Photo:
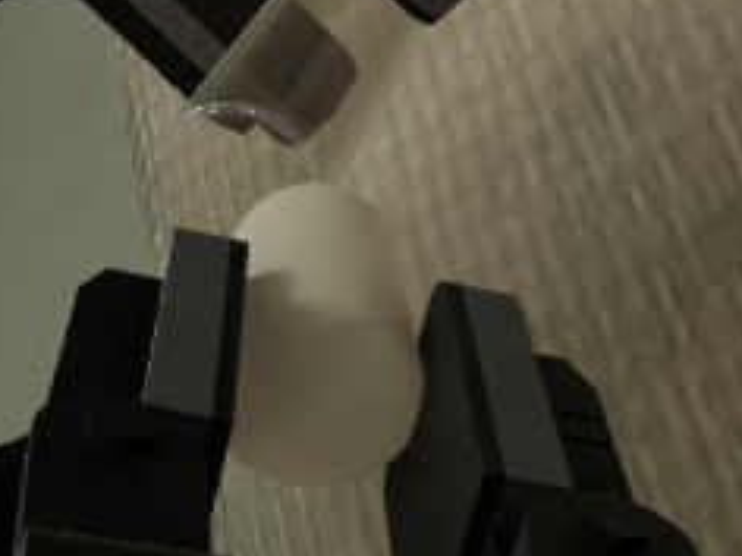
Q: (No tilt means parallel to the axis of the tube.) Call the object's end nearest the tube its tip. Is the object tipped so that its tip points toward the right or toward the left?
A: Its tip points toward the left.
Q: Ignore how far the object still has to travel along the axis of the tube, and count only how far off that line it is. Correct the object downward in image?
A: Yes
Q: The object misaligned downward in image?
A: No
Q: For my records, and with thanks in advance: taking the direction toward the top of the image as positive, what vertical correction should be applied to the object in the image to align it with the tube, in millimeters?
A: -3.8 mm
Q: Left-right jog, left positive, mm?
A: 13.9 mm
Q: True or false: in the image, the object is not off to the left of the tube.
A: True
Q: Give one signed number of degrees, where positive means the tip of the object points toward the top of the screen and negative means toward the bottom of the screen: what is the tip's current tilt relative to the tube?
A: -4
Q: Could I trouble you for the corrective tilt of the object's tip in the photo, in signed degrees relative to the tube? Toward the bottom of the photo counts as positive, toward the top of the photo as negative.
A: -4°
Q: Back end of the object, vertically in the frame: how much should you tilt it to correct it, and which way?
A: 4°, down
